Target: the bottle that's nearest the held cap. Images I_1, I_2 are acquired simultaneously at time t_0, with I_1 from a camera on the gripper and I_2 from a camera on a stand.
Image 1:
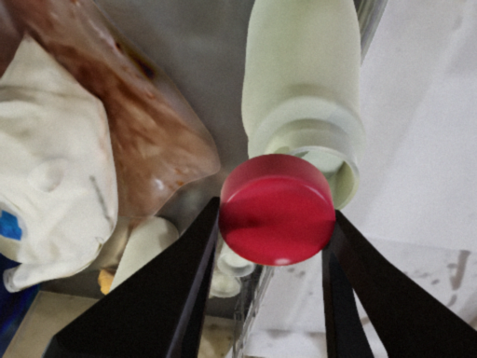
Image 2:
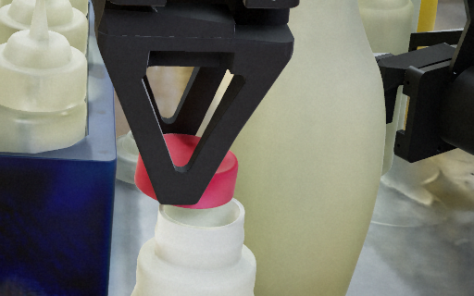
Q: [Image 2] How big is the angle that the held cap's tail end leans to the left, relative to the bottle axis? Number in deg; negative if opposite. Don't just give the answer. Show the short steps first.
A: Leading end at [184, 185]
10 mm back along its center line: [188, 162]
If it were straight, that would be at [186, 162]
The difference has a component of 2.2 px to the right
At about 2.65 px/mm, that's 2.2 / 2.65 = 0.8 mm
Its tail end leans asin(0.8 / 10) = 5° that way, so its leading end points to the left
Final answer: -5
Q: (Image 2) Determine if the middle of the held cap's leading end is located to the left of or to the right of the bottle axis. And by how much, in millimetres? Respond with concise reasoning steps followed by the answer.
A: Leading end at [184, 185], bottle at [201, 208]
Gap along the axis ≈ 3.5 mm
Pushed straight on, it lands at [183, 194]
Its miss has a component of 19.7 px to the left
Scale that way ≈ 2.65 px/mm
Offset = 19.7 / 2.65 = 7.4 mm
Final answer: left, 7.4 mm
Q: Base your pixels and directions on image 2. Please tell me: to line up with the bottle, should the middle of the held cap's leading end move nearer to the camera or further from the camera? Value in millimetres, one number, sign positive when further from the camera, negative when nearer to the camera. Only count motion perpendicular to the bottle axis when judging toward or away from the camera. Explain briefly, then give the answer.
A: Image 2: leading end at [184, 185], bottle at [201, 208]
Image 1: leading end at [275, 200], bottle at [311, 185]
Let g be the gap along the axis, d the offset away from image 2's camera, and s the offset to the right in image 2
s ≈ -7.4 mm
In image 2 it looks 8.0 mm out along the axis: 0.89 g + 0.45 d = 8.0
In image 1 it looks -13.0 mm across the axis (right is positive): -0.89 d + 0.45 s = -13.0
Solving: g = 3.5 mm, d = 10.9 mm
Final answer: -10.9
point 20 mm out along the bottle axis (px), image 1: [316, 227]
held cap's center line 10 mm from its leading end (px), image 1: [275, 219]
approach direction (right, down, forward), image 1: [0.06, -0.62, 0.78]
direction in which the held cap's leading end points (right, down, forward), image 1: [0.06, -0.55, 0.83]
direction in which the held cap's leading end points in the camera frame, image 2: [-0.17, 0.90, 0.40]
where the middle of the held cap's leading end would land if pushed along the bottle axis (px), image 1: [275, 194]
